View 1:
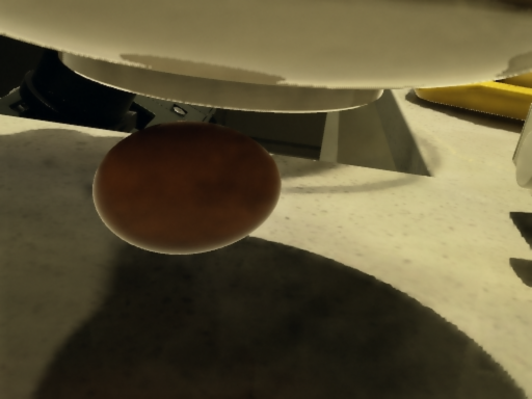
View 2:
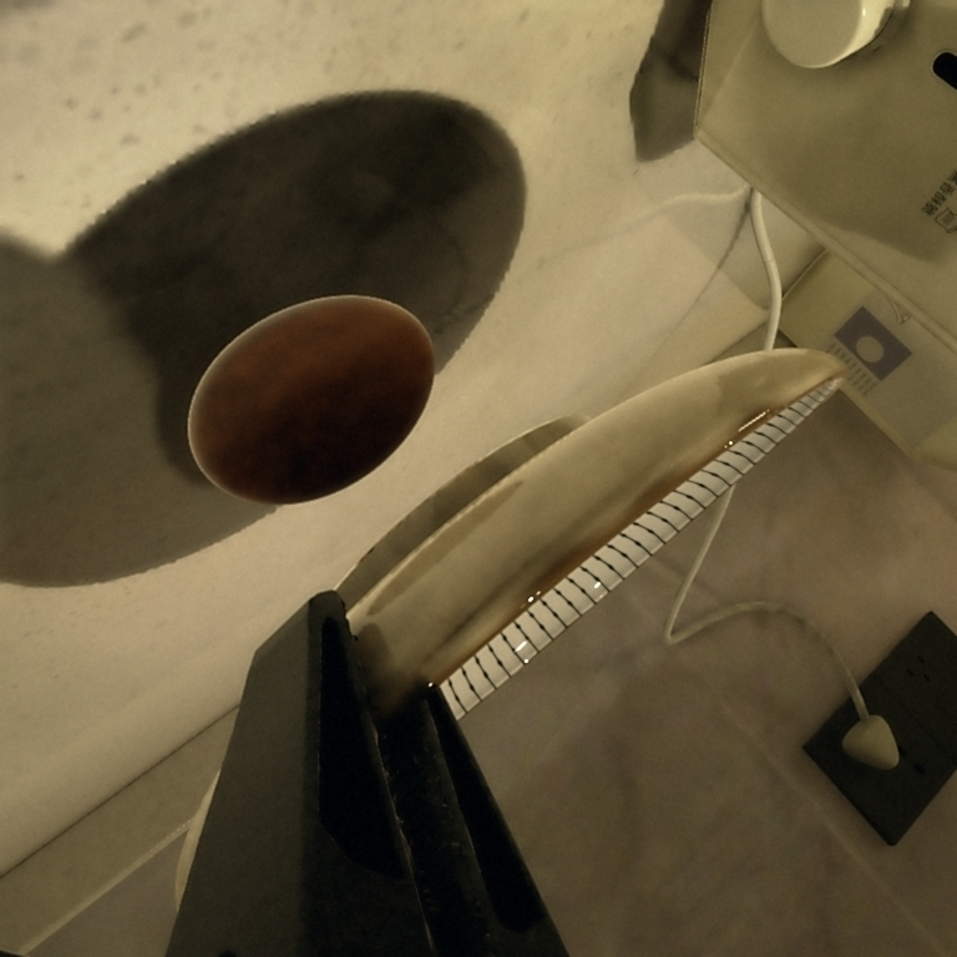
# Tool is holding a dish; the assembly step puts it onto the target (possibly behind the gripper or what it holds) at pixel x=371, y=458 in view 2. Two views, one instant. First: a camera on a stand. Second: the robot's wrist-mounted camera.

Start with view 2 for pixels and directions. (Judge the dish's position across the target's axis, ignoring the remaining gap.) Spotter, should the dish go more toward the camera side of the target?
Yes

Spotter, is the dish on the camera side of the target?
No

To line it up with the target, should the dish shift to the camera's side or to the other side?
the camera's side

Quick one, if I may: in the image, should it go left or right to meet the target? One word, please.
left

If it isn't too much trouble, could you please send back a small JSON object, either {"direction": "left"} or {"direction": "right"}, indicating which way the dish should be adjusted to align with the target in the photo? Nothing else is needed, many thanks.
{"direction": "left"}
